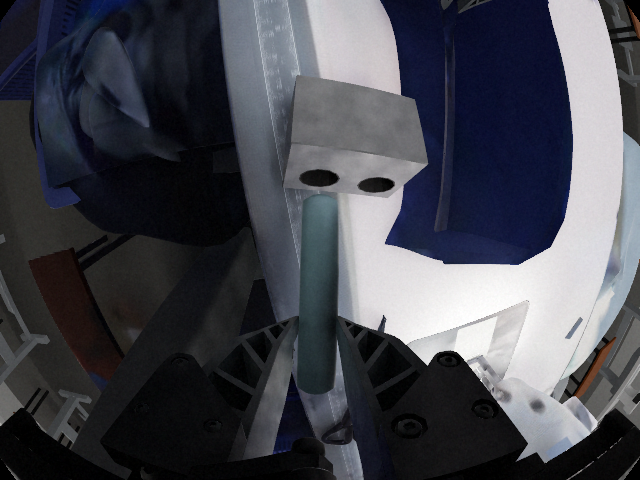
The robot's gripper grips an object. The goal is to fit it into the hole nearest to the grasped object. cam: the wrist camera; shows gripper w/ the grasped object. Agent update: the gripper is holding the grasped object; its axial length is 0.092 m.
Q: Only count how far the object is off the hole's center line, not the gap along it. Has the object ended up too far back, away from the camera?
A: No
